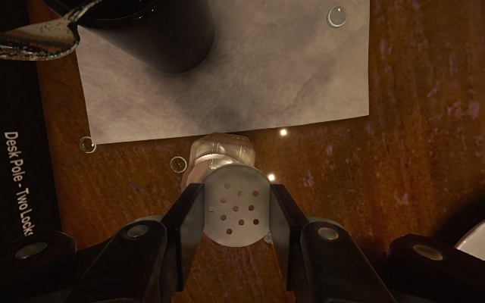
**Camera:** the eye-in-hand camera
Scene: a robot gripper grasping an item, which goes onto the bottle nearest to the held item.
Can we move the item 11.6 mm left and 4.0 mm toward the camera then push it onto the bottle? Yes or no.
No. Swing the item's back end 7° away from the camera, pivoting on its leading end. Then make that move, and slide it straight on.
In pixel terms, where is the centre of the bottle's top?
(216, 188)
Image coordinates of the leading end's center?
(236, 201)
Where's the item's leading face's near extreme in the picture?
(243, 163)
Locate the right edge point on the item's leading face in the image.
(274, 207)
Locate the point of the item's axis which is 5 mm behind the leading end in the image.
(236, 204)
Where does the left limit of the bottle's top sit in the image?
(180, 182)
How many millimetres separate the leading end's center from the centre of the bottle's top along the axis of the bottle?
2.9 mm
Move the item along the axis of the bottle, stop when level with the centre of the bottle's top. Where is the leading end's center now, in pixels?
(236, 198)
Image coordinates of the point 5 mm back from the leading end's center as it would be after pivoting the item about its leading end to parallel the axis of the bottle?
(236, 205)
